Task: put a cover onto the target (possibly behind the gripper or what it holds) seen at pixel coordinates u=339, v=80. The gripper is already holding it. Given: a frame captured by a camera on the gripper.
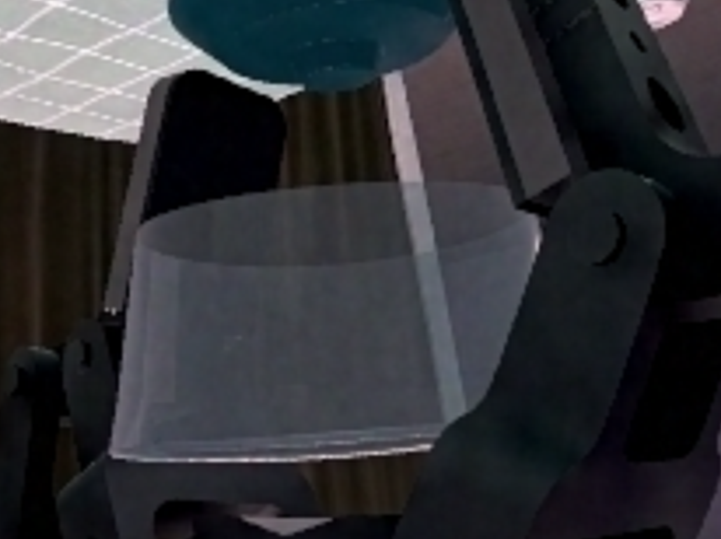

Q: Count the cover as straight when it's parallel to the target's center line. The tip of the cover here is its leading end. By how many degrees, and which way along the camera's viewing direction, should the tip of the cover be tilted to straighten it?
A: 2° toward the camera
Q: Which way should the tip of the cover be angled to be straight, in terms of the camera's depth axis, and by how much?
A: Toward the camera, 2°
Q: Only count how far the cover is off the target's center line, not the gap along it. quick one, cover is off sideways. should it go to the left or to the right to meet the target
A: to the right
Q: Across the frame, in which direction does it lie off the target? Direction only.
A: left
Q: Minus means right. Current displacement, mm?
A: 2.7 mm
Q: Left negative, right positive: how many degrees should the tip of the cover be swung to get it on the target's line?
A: -2°
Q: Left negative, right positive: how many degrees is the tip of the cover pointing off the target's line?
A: 2°
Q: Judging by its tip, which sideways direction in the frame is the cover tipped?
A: Right
